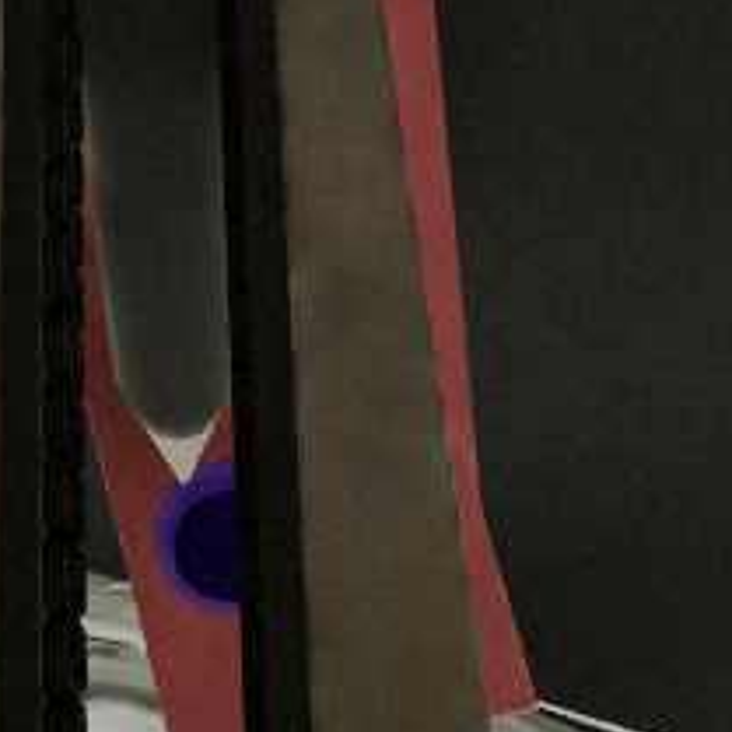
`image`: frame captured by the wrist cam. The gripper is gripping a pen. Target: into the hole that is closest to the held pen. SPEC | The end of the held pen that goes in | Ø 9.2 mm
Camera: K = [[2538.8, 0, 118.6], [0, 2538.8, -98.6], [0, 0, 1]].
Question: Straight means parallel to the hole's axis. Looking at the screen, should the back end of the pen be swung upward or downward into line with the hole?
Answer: downward

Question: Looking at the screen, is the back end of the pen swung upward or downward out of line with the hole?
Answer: upward

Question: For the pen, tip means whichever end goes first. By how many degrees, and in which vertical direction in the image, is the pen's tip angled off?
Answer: 20° down

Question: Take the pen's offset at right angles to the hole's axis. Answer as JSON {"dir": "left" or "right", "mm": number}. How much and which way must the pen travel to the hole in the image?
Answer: {"dir": "right", "mm": 4}

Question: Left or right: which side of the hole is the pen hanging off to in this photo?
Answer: left

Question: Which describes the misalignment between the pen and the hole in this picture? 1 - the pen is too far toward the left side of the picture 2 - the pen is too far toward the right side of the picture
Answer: 1

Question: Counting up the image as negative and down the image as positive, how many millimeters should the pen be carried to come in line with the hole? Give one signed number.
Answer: +4 mm
